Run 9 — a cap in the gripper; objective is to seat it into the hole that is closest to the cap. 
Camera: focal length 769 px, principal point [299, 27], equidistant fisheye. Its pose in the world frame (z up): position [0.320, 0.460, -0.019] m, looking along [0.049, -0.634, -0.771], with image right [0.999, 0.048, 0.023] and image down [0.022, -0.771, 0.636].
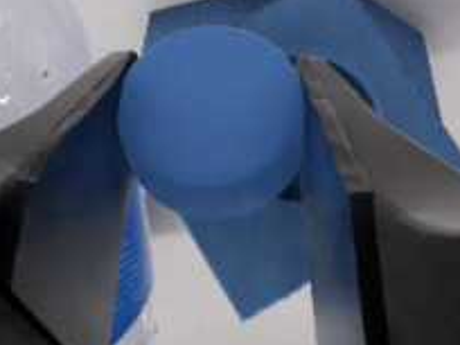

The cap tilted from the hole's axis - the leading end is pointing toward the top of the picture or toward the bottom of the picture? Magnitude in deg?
13° down
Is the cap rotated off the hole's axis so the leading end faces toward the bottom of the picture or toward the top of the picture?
Down
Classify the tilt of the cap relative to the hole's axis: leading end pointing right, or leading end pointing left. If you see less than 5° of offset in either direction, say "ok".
ok
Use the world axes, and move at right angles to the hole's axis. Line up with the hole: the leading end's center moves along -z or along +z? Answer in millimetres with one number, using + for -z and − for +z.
9.7
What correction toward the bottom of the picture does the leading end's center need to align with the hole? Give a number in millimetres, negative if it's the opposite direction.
-11.3
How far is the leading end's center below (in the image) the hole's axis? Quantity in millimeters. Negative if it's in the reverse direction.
11.3
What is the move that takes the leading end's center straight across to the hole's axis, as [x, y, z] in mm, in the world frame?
[15.9, 6.0, -9.7]
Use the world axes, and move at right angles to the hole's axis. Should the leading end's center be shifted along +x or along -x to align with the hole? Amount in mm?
15.9 mm +x
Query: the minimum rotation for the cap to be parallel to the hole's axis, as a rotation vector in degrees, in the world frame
[13, 1, 0]
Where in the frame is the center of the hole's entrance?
[301, 121]
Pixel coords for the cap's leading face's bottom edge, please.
[211, 220]
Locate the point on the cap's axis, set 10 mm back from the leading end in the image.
[210, 108]
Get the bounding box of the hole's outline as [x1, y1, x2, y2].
[220, 44, 382, 201]
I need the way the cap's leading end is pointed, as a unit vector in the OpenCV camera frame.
[0.00, 0.57, 0.82]
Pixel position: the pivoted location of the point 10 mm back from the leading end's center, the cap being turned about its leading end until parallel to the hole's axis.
[210, 121]
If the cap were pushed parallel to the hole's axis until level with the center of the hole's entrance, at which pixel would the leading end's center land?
[229, 170]
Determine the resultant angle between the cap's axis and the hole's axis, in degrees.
13
